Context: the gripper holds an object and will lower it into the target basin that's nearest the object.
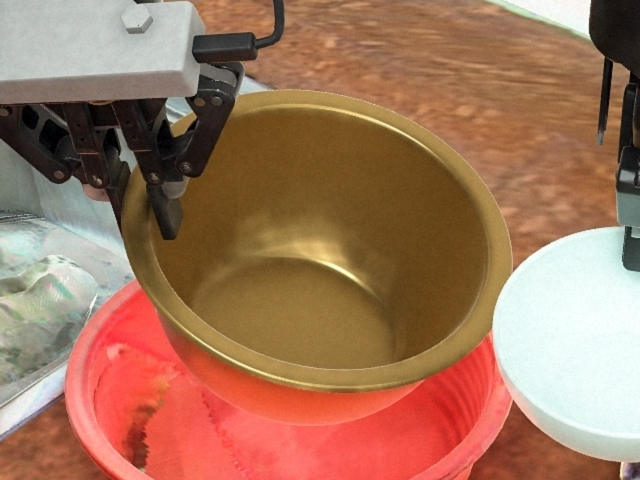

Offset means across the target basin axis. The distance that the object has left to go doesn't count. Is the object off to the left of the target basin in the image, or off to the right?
It's off to the right.
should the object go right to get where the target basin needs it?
no
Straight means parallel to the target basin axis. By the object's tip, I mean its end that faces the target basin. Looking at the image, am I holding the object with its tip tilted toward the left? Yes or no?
Yes
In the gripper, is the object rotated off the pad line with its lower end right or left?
Left
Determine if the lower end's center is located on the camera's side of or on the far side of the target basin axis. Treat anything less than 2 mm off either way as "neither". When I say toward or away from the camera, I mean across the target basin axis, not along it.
neither
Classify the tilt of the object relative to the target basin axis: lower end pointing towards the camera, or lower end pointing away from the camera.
Away
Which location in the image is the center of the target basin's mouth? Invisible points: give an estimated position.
[289, 365]
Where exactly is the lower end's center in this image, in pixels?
[291, 339]
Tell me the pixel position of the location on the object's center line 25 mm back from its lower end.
[299, 308]
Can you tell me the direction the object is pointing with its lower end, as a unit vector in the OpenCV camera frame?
[-0.17, 0.65, 0.74]
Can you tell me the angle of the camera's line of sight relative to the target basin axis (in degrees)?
50
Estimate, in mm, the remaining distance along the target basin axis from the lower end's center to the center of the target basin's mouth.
18 mm
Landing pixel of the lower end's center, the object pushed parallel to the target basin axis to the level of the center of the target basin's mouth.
[292, 365]
